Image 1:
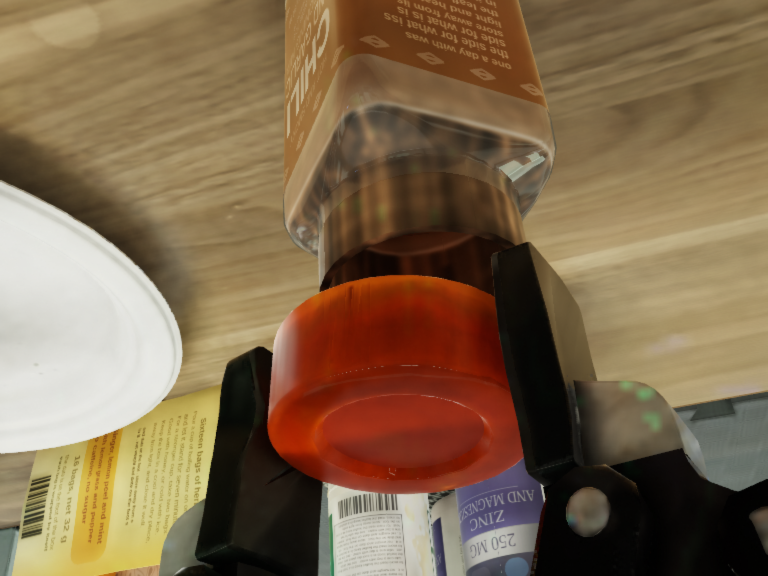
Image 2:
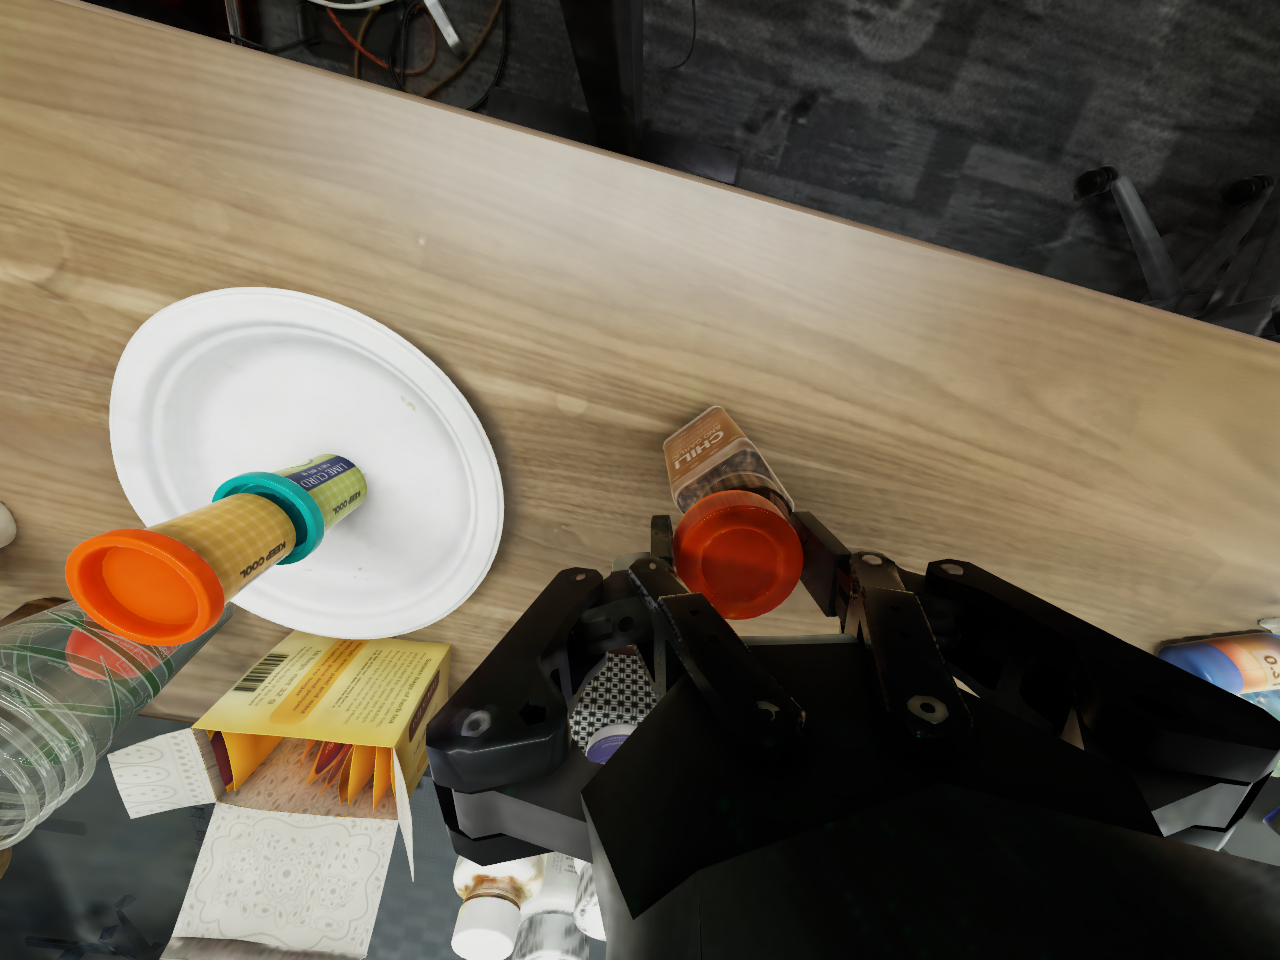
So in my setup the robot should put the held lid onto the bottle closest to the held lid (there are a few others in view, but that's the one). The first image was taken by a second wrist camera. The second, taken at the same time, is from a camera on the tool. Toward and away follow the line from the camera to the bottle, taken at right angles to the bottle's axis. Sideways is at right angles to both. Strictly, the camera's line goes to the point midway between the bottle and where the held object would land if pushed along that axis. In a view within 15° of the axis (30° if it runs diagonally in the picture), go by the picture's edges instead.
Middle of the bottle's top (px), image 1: (426, 294)
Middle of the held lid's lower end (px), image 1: (401, 356)
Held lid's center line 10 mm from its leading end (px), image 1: (402, 406)
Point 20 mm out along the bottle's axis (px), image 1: (439, 398)
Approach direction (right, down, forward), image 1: [-0.06, -0.82, 0.57]
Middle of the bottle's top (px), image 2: (746, 528)
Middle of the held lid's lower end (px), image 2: (731, 545)
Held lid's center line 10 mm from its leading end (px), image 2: (736, 557)
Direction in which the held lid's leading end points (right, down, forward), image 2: [0.02, -0.27, 0.96]
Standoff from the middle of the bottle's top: 8.3 mm
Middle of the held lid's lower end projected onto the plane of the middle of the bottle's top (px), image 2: (726, 535)
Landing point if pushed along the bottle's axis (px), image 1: (398, 316)

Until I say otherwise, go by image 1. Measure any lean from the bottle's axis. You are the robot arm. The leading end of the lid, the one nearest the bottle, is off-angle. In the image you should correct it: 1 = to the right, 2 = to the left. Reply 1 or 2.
2

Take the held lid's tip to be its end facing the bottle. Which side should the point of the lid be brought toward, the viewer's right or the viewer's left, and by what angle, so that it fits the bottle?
The viewer's left, 4°

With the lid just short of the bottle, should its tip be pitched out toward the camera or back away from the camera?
Out toward the camera

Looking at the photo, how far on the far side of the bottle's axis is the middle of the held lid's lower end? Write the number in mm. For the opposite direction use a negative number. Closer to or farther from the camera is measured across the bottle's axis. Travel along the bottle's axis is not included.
+6.1

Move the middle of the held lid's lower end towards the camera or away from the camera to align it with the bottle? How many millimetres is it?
6.1 mm towards
